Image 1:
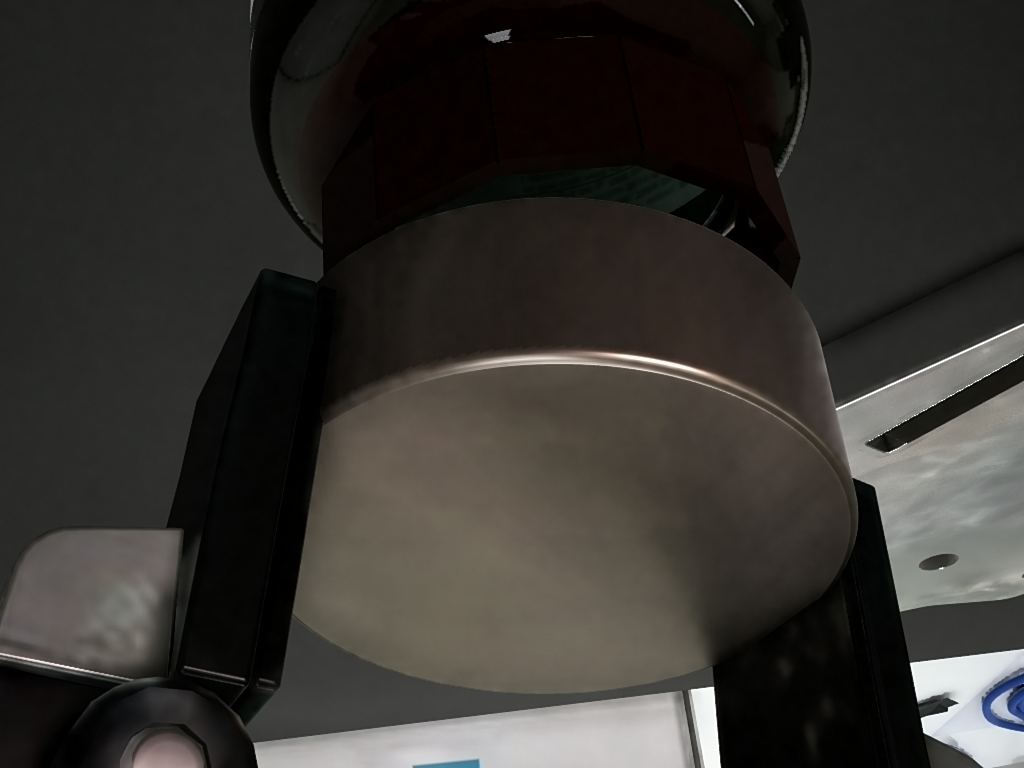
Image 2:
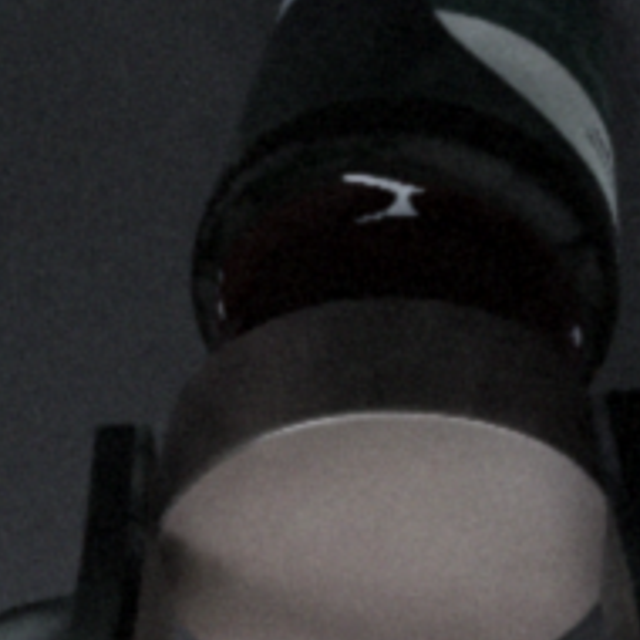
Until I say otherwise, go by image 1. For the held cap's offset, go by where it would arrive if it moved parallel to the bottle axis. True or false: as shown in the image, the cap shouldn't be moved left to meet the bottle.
True

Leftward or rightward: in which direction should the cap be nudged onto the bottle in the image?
Rightward

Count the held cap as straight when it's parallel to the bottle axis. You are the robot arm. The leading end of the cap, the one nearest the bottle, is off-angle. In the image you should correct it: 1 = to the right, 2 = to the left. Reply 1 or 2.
2

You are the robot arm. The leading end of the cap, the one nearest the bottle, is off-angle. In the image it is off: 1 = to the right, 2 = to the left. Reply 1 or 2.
1

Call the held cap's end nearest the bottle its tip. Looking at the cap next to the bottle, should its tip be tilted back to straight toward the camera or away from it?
Its tip should be tilted back toward the camera.

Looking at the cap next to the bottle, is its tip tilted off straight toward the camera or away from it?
Its tip is tilted off away from the camera.

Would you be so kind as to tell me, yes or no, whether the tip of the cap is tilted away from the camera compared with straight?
Yes

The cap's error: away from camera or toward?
Away from the camera.

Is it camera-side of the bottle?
No.
